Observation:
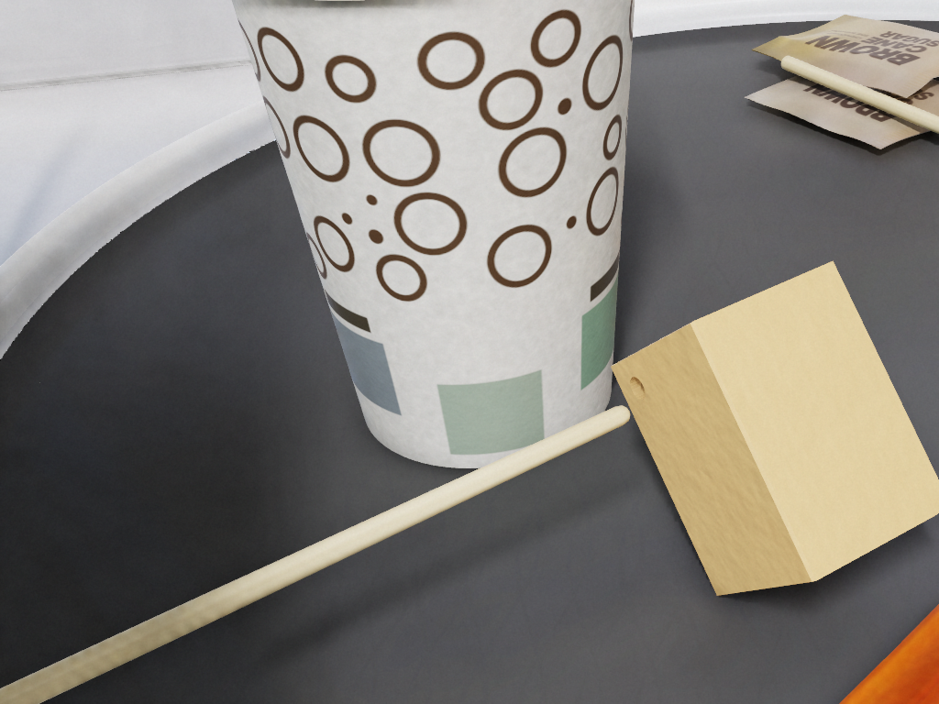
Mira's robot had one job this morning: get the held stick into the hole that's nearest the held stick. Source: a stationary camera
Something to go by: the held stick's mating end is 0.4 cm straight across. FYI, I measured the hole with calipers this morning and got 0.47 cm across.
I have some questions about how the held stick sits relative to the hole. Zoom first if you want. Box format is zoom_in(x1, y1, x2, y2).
zoom_in(520, 330, 700, 510)
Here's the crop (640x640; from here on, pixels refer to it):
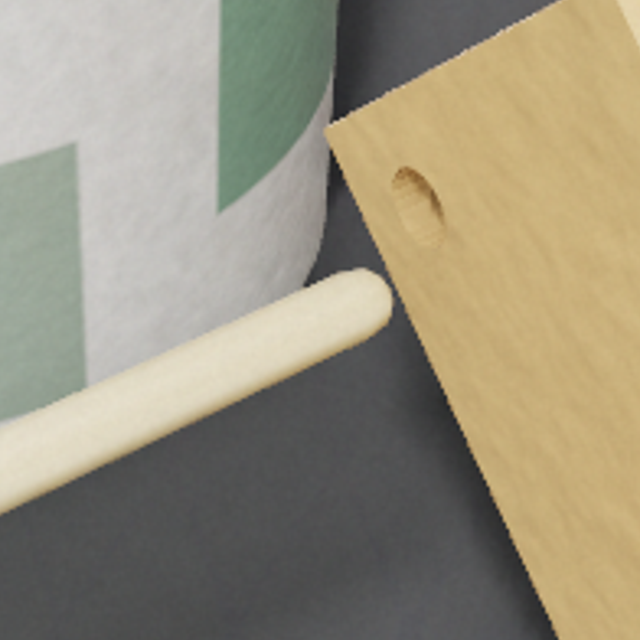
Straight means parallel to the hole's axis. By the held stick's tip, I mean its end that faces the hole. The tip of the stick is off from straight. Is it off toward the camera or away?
toward
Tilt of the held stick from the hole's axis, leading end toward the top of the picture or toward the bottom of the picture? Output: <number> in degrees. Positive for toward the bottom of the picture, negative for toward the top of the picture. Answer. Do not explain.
-1
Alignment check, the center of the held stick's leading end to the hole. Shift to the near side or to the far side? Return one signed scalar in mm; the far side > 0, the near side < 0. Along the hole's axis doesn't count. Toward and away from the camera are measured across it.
2.4
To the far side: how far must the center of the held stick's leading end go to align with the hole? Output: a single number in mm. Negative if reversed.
2.4
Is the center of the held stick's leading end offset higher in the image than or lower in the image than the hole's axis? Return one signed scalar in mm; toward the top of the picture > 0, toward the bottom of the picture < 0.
-3.2
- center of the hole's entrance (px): (419, 208)
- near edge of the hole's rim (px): (439, 199)
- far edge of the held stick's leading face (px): (368, 298)
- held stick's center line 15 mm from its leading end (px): (141, 405)
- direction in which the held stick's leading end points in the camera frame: [0.86, -0.37, 0.36]
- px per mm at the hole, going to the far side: 9.1
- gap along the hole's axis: 5.4 mm
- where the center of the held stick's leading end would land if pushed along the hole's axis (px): (464, 254)
